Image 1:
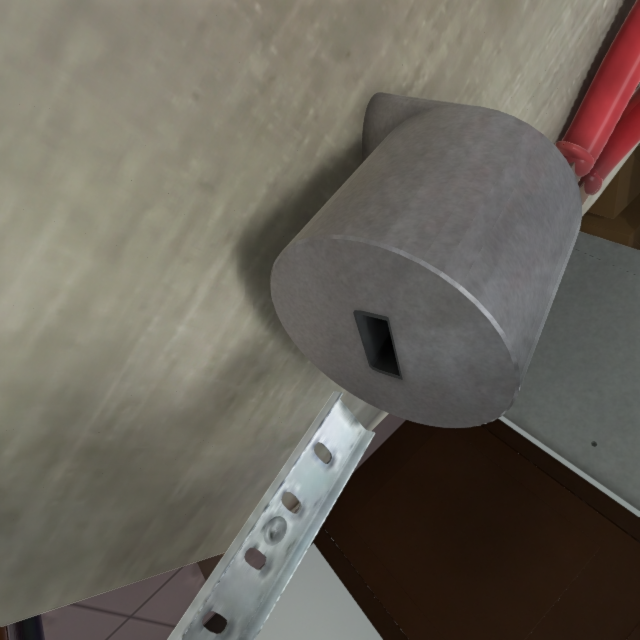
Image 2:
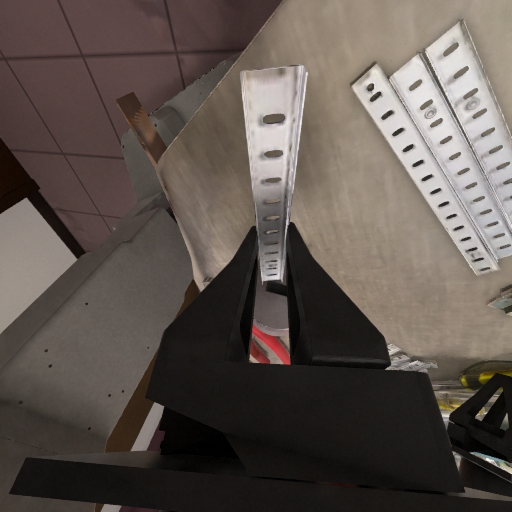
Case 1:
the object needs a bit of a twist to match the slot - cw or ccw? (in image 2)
cw
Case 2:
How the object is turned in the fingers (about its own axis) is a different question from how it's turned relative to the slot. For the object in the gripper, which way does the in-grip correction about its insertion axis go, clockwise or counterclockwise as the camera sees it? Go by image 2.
clockwise
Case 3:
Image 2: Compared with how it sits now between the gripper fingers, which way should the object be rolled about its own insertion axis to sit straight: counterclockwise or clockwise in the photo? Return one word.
clockwise
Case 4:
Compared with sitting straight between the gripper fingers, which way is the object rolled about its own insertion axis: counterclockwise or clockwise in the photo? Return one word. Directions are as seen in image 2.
counterclockwise
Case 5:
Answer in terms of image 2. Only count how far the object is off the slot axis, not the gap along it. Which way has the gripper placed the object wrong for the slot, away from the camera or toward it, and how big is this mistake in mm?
Away from the camera, 0.9 mm.
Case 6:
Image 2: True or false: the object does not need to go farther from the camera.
True
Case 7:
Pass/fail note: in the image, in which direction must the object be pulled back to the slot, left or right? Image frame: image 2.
Right
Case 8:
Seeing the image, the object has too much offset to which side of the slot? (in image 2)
The left
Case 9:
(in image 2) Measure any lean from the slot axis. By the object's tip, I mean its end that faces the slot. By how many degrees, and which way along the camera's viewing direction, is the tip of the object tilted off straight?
2° toward the camera
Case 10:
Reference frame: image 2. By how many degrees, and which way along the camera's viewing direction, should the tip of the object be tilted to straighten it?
2° away from the camera
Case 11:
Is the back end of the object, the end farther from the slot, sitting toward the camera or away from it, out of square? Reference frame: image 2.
Away from it
